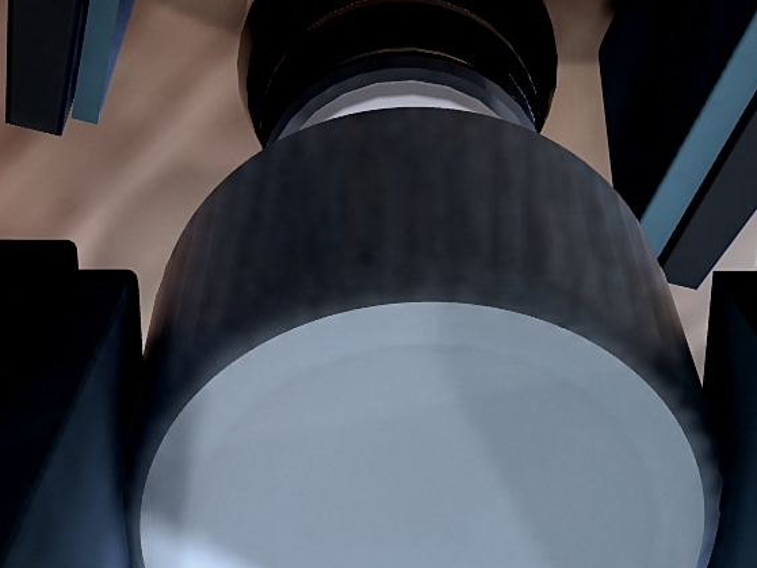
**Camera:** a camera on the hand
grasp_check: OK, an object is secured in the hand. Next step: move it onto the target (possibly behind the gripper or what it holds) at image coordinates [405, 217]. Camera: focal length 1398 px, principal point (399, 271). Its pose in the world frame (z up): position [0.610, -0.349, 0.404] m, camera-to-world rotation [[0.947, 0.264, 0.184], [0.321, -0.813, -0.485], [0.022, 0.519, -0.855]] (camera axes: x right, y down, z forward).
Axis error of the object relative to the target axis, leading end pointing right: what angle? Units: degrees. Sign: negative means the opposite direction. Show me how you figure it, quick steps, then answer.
Leading end at (412, 340)
10 mm back along its center line: (418, 456)
If it were straight, that would be at (418, 459)
The difference has a component of 0.3 px right
At about 21.2 px/mm, that's 0.3 / 21.2 = 0.0 mm
Its rear end leans asin(0.0 / 10) = 0° that way
Answer: 0
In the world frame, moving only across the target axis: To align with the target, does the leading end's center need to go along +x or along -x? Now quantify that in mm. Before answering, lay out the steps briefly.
Move right ≈ 0.0 mm, along [0.93, 0.37, 0.00]
Move to the far side ≈ 1.6 mm, along [0.37, -0.93, 0.00]
x: 0.0 × 0.93 + 1.6 × 0.37 = 0.6 mm
Answer: +x, 0.6 mm
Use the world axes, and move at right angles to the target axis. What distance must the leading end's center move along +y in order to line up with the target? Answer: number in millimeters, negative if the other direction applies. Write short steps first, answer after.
Move right ≈ 0.0 mm, along [0.93, 0.37, 0.00]
Move to the far side ≈ 1.6 mm, along [0.37, -0.93, 0.00]
y: 0.0 × 0.37 + 1.6 × -0.93 = -1.5 mm
Answer: -1.5
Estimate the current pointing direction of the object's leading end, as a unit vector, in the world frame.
[0.01, -0.02, -1.00]
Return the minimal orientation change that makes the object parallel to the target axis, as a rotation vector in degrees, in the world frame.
[1, 0, 0]
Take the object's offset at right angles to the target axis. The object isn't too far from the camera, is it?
No, it isn't.
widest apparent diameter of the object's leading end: 514 px
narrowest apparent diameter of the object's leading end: 431 px
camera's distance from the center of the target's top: 8.9 cm
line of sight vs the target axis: 29 degrees
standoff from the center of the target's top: 16.5 mm
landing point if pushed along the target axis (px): (404, 194)
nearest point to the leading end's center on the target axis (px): (412, 365)
